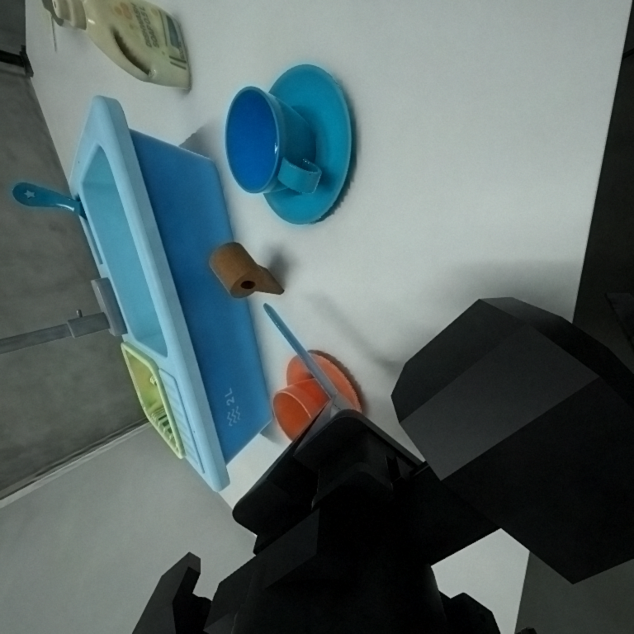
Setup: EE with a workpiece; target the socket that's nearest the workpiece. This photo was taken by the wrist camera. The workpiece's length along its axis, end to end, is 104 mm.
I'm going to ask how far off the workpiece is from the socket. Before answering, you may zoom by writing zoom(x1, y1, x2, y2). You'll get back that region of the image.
zoom(210, 240, 310, 340)
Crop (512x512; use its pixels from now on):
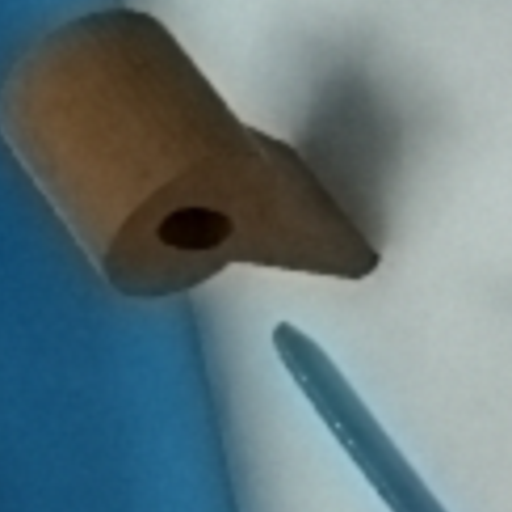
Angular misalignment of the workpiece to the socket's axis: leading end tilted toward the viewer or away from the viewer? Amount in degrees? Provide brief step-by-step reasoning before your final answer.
If it were straight, the workpiece would be seen about 65° from end-on
It's seen about 60° from end-on
Its tail end leans 65 - 60 = 5° toward the viewer, so its leading end points away from the viewer
=> Away, 5 degrees
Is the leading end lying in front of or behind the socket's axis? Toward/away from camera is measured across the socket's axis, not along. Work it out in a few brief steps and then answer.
Leading end at (282, 326), socket at (196, 229)
Gap along the axis ≈ 26.4 mm
Pushed straight in, it lands at (188, 201)
Its miss has a component of 27.9 px toward the viewer
Scale that way ≈ 3.38 px/mm
Offset = 27.9 / 3.38 = 8.3 mm
=> In front
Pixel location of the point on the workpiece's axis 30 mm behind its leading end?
(395, 476)
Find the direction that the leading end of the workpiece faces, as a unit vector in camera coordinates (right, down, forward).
[-0.60, -0.72, 0.35]
